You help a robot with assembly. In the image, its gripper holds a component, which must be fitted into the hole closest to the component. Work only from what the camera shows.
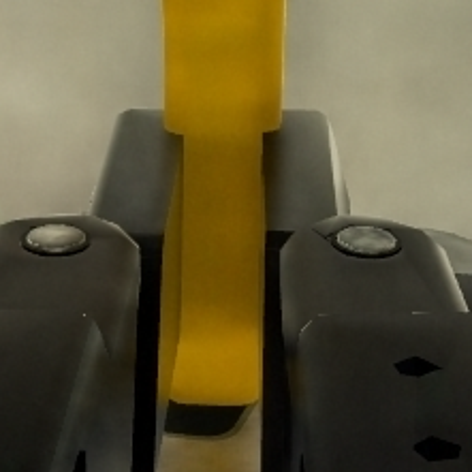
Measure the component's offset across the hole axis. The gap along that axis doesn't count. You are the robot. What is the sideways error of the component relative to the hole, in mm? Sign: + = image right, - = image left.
+3.9 mm

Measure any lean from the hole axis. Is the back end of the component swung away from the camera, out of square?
No

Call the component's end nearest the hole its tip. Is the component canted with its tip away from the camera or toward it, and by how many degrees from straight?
Tip away from the camera, 11°

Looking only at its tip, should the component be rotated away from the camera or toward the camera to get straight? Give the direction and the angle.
Toward the camera, 11°

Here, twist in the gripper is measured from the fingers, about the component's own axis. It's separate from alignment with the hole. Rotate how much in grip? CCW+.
+3°

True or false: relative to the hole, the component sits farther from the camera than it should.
True

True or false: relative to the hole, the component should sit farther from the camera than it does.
False

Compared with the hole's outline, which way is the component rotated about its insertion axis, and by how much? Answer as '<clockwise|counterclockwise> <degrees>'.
counterclockwise 11

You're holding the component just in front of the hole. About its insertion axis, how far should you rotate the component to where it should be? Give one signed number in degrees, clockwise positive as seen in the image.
+11°
